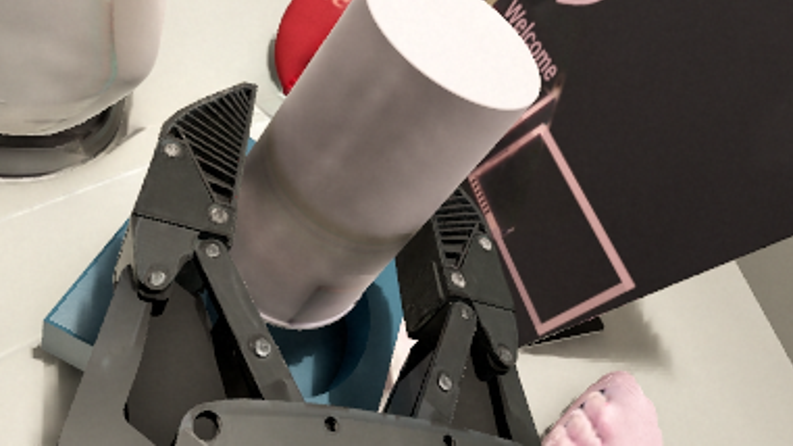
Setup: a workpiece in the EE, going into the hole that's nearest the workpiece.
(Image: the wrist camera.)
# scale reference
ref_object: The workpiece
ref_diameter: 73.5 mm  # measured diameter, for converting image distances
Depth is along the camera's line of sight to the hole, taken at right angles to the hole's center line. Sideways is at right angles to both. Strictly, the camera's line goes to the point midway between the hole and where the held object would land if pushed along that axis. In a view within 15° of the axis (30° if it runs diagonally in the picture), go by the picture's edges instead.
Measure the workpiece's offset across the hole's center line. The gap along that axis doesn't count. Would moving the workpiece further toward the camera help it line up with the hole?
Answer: Yes
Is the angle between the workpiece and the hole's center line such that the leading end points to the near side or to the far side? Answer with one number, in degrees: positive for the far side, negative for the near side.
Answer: -1
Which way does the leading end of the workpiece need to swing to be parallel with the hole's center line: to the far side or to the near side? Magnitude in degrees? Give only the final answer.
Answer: Far side, 1°
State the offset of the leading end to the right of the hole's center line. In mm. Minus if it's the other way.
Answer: -17.7
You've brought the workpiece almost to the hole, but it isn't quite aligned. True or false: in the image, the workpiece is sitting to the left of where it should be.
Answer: True
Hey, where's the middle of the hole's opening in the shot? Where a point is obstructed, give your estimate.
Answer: [292, 302]
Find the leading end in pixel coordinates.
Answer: [290, 242]
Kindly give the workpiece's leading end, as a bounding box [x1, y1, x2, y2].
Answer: [204, 170, 367, 330]
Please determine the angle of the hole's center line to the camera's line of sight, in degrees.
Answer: 29°
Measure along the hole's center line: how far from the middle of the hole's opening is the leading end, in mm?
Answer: 18.5 mm
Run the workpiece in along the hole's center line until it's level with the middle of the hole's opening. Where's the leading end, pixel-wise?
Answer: [275, 261]
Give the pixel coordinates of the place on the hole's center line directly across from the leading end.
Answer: [309, 286]
